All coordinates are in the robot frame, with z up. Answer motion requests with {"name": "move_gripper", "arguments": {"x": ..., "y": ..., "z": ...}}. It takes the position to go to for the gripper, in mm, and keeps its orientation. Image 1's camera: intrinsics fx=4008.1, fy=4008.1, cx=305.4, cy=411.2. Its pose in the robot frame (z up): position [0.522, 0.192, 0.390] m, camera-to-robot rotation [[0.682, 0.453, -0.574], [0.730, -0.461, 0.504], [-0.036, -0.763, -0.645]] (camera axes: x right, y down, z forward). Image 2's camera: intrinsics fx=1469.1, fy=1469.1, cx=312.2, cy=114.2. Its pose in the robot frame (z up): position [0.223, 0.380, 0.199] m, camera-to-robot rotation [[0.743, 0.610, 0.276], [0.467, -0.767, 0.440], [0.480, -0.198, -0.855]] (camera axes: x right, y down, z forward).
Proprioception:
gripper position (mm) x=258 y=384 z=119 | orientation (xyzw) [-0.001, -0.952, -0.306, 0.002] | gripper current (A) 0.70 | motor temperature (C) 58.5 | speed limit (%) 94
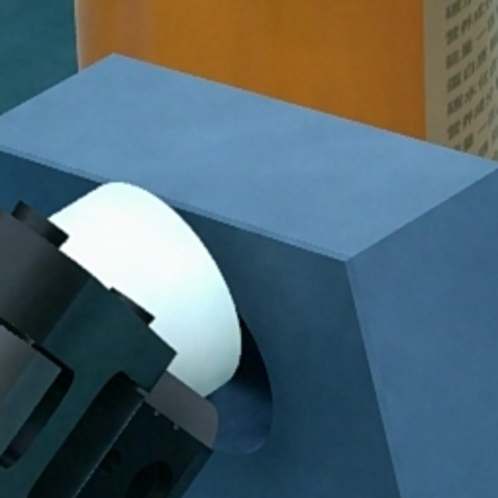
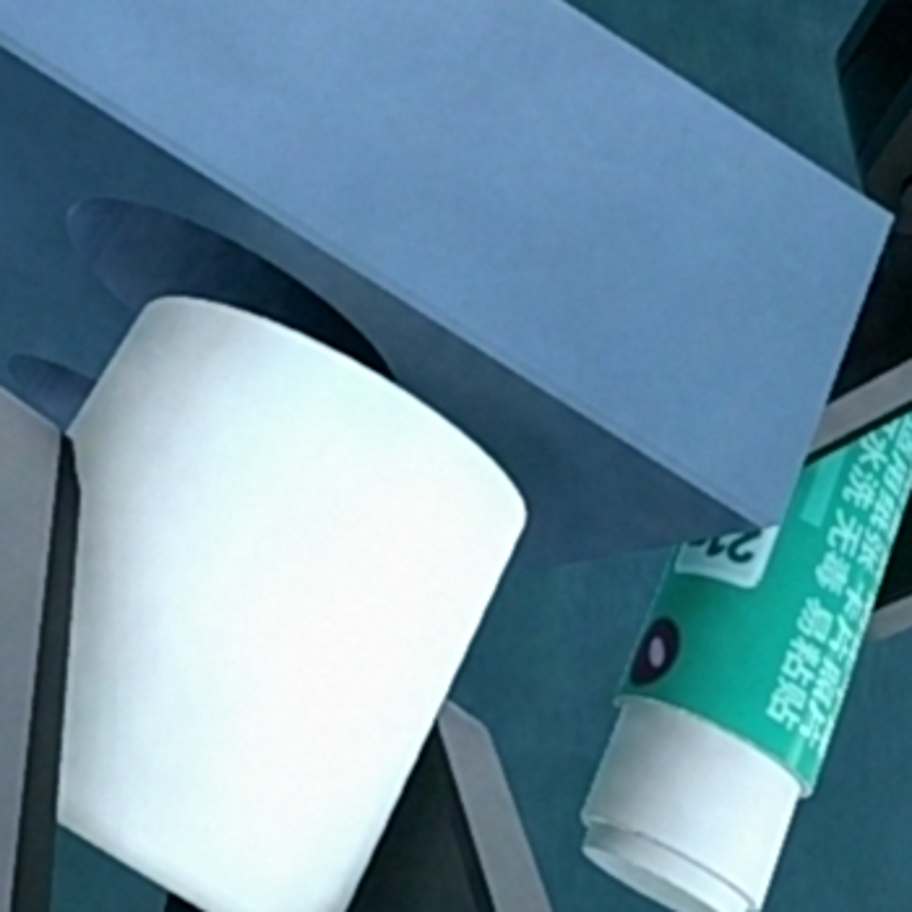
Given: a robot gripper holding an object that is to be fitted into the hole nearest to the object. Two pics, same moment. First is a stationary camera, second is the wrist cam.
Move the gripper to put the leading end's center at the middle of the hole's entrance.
{"name": "move_gripper", "arguments": {"x": 255, "y": 390, "z": 104}}
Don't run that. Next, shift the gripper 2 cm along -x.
{"name": "move_gripper", "arguments": {"x": 238, "y": 384, "z": 119}}
